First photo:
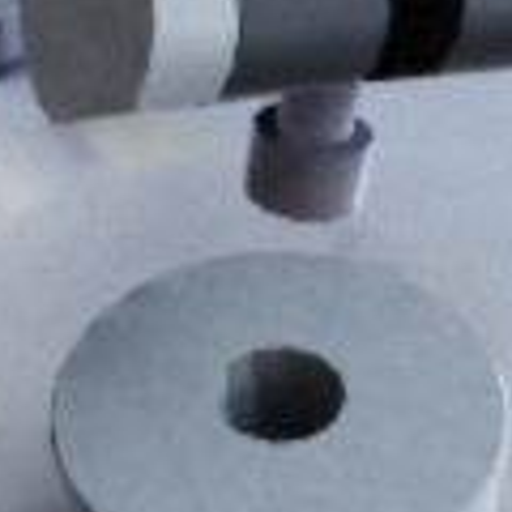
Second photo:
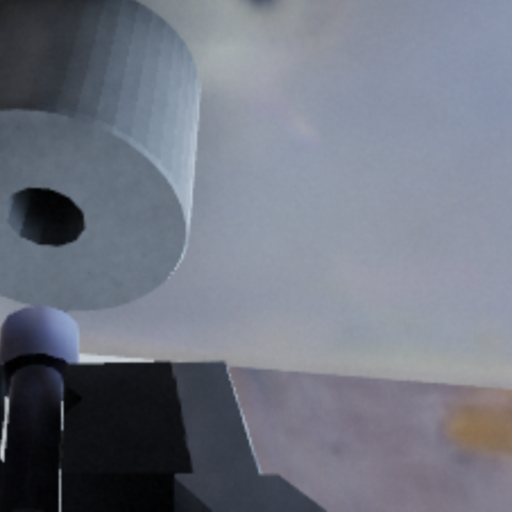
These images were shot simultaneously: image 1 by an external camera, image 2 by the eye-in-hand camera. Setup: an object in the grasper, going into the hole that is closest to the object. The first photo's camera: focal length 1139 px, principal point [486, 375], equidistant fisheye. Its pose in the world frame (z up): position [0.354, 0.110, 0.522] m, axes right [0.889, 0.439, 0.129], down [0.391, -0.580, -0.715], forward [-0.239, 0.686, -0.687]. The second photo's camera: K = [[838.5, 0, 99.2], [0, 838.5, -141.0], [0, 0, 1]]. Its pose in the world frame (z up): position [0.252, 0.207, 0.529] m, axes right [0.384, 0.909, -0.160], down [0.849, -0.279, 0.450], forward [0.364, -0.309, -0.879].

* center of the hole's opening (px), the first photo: [279, 392]
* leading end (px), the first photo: [301, 192]
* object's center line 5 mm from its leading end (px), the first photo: [314, 124]
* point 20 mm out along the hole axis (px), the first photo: [283, 163]
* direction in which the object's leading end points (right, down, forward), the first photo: [-0.24, 0.78, 0.57]
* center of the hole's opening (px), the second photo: [44, 217]
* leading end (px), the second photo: [39, 332]
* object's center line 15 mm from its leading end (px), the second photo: [29, 500]
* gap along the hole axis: 15 mm
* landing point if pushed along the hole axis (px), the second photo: [69, 207]
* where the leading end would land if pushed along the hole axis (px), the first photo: [297, 359]
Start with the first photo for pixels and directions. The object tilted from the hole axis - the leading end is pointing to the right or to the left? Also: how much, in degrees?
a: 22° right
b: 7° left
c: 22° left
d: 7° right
b
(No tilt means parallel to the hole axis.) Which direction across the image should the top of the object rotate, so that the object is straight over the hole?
Left
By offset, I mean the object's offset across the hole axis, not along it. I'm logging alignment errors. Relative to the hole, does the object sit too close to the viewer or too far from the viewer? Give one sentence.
It sits too far from the viewer.
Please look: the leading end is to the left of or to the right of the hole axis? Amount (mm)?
right, 1 mm
